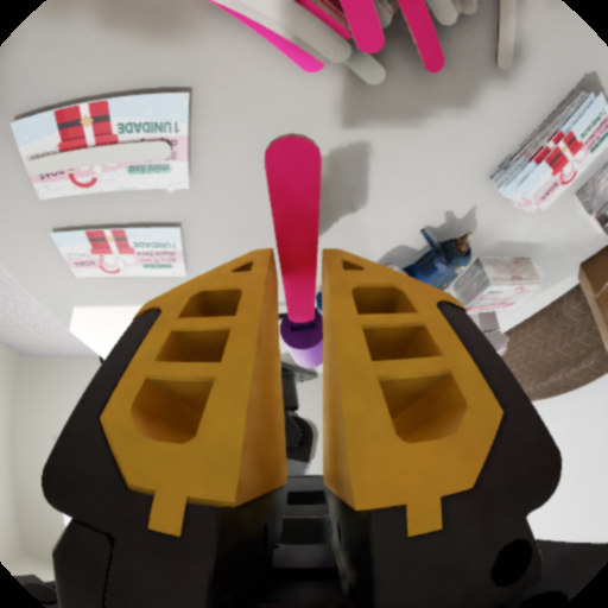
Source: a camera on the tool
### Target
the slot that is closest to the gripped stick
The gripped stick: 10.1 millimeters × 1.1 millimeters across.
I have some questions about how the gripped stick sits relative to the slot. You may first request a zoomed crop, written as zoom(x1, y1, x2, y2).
zoom(240, 250, 360, 370)
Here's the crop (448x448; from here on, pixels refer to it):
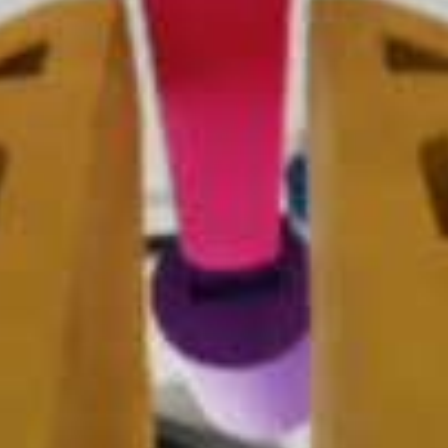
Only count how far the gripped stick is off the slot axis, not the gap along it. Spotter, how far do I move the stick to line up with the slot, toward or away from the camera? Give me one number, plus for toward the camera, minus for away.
-1.9 mm
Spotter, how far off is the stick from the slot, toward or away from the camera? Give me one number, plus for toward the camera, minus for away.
+1.9 mm
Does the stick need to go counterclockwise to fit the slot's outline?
Yes
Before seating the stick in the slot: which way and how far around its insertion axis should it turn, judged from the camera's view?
counterclockwise 6°
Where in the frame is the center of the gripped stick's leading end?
[231, 265]
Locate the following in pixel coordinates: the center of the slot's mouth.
[234, 286]
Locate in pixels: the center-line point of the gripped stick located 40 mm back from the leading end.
[219, 65]
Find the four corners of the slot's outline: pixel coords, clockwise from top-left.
[184, 284], [280, 267], [284, 288], [187, 305]
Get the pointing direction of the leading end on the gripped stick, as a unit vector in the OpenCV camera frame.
[0.01, 0.43, 0.90]
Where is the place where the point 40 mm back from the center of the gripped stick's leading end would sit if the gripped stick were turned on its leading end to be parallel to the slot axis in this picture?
[170, 63]
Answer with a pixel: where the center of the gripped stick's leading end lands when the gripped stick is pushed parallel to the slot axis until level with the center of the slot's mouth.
[241, 299]
